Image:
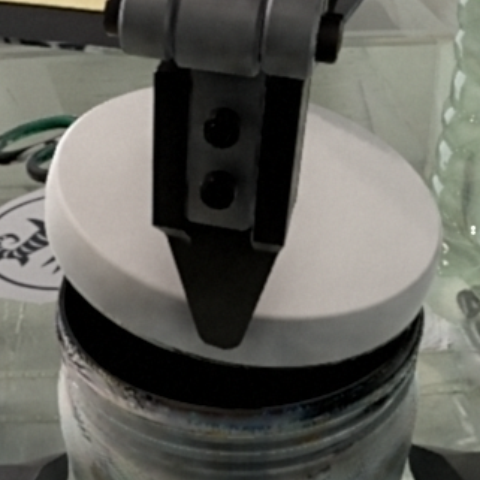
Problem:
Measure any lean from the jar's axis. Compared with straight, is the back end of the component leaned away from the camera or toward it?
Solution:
Toward the camera
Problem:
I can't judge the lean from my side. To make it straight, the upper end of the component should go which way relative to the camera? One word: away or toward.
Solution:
away
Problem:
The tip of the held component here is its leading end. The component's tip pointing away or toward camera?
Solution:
away
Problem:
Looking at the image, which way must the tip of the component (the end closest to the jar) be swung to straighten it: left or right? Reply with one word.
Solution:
right
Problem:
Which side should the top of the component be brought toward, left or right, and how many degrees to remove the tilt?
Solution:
Left, 10°
